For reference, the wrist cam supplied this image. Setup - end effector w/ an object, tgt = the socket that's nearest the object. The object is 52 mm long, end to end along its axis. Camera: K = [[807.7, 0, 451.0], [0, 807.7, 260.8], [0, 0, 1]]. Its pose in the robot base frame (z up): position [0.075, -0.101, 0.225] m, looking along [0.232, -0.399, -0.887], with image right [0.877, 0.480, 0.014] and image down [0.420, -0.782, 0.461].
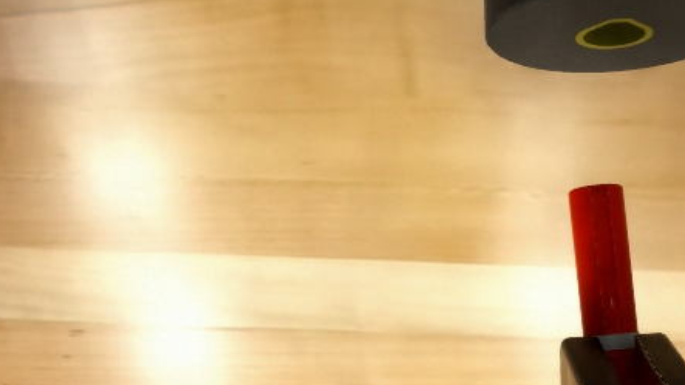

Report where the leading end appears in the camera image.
(595, 188)

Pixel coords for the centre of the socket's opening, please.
(614, 34)

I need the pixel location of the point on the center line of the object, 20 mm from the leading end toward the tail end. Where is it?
(605, 284)

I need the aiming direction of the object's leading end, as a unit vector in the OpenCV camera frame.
[-0.09, -0.99, 0.09]

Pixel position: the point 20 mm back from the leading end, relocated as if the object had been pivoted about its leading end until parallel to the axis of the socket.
(598, 284)

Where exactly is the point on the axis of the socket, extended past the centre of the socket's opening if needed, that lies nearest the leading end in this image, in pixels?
(619, 187)

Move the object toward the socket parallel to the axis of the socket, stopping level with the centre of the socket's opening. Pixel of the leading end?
(590, 37)

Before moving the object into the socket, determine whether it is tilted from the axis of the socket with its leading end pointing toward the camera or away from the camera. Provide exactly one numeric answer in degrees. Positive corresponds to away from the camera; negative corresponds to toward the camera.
0.7

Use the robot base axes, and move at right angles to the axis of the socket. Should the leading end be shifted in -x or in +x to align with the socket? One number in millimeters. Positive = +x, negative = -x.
3.8

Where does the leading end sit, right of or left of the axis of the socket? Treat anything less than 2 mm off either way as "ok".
Left

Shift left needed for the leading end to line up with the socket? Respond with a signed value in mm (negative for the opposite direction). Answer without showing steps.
-4.9

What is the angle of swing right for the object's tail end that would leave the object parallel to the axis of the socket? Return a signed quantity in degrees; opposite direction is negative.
-4.1

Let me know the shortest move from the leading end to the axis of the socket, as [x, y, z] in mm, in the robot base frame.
[3.8, 2.9, 1.1]

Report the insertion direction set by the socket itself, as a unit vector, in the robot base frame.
[-0.42, 0.74, -0.52]
